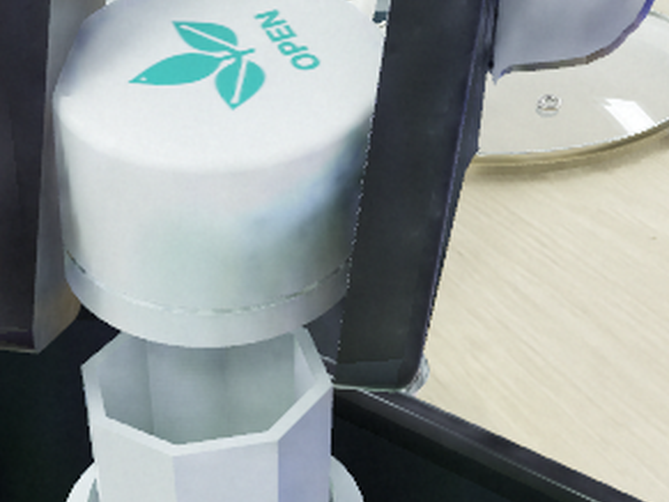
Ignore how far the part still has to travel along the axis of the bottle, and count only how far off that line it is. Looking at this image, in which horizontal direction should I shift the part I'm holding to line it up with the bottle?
To the left.

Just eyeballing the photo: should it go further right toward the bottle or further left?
It should go further left.

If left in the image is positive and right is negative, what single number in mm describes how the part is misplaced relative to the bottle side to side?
-1.4 mm

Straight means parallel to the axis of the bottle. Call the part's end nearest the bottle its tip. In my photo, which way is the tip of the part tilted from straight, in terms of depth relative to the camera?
Away from the camera

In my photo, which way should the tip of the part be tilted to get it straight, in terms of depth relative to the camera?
Toward the camera

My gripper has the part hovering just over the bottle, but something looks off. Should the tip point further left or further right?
Further right.

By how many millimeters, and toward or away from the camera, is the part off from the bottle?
10.5 mm away from the camera.

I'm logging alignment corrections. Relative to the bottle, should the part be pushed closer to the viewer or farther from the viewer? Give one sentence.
It should be pushed closer to the viewer.
